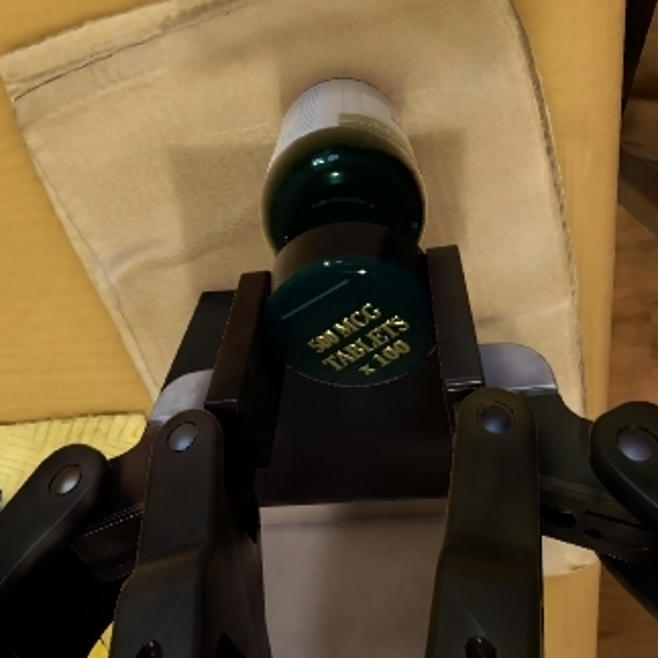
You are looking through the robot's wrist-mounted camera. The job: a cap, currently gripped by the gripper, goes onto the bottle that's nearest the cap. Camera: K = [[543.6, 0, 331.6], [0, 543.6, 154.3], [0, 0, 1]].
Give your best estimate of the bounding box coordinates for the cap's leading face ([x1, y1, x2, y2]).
[269, 219, 434, 342]
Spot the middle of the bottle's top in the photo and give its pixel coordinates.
(343, 256)
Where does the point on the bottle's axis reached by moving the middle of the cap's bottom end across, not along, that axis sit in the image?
(344, 273)
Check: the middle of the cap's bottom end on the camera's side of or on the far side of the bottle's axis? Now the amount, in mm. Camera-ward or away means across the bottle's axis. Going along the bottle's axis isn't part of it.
Far side, 3.6 mm
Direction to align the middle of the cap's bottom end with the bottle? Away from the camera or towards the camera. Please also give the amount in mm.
Towards, 3.6 mm
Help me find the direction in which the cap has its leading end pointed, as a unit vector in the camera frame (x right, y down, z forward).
[0.02, -0.51, 0.86]
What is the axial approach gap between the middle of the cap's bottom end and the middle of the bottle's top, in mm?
8.0 mm
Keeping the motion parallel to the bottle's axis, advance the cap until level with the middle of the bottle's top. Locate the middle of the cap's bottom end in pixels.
(351, 268)
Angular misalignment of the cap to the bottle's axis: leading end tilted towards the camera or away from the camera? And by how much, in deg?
Towards, 11°
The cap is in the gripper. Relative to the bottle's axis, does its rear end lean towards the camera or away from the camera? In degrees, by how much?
Away, 11°
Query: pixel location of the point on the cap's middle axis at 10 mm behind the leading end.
(352, 317)
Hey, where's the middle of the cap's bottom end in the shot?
(351, 285)
